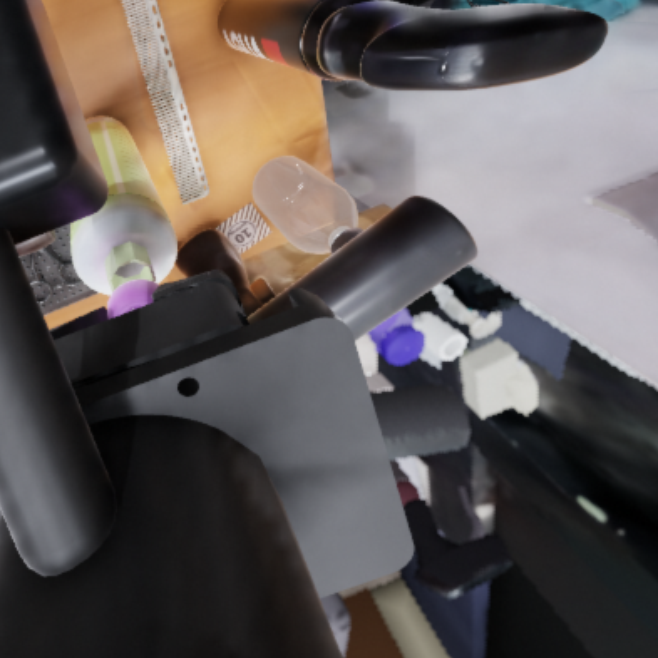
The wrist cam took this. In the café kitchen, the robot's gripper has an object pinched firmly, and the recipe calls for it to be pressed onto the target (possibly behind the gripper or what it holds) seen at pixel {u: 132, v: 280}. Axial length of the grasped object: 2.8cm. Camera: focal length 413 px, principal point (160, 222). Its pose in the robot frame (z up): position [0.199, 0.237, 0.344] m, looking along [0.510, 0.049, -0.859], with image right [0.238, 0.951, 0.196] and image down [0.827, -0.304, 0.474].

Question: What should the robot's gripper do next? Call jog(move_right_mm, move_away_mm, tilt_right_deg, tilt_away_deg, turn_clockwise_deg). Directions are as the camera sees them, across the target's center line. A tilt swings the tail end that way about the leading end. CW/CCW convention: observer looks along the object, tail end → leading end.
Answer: jog(-0.2, -8.8, 1, 0, 0)
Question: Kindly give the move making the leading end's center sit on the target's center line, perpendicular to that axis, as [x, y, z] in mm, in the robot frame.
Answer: [-8.8, 0.6, 0.0]
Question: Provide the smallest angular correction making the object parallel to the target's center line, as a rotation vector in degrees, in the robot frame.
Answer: [-1, 0, 0]
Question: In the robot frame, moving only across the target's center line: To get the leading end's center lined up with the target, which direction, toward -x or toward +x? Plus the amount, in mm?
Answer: -x, 9 mm
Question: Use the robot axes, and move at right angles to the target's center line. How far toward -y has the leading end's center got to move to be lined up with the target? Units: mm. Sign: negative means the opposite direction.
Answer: -1
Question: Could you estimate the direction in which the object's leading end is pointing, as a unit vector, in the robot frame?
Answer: [0.00, 0.03, -1.00]
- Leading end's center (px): (137, 302)
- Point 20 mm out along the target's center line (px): (138, 308)
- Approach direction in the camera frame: [-0.20, -0.47, 0.86]
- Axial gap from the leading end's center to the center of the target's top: 6 mm
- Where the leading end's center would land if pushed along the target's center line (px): (136, 294)
